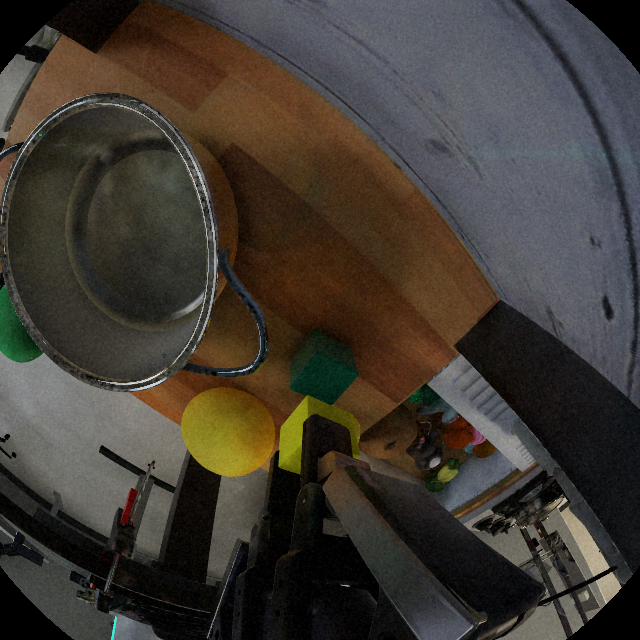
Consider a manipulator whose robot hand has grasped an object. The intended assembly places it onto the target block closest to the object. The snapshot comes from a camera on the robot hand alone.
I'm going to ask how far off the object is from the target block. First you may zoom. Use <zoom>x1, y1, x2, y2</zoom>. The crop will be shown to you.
<zoom>250, 300, 400, 450</zoom>
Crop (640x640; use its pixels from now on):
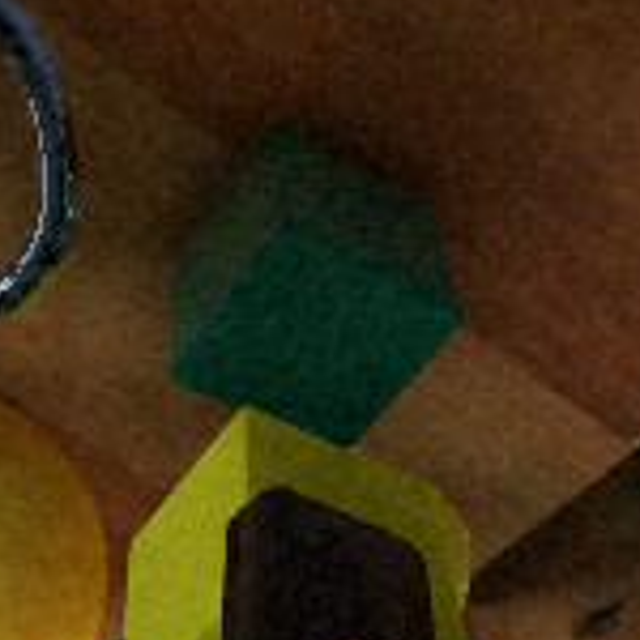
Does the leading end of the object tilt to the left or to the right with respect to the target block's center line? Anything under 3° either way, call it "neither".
neither
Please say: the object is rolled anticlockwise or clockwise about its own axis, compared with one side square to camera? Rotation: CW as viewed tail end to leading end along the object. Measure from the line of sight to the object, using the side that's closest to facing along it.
Clockwise
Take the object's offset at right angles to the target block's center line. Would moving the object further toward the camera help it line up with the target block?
Yes
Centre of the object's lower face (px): (282, 516)
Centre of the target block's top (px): (317, 352)
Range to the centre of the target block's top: 15.7 cm
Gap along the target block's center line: 16.0 mm
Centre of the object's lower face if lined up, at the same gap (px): (328, 433)
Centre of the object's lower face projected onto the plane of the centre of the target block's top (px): (276, 433)
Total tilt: 2°
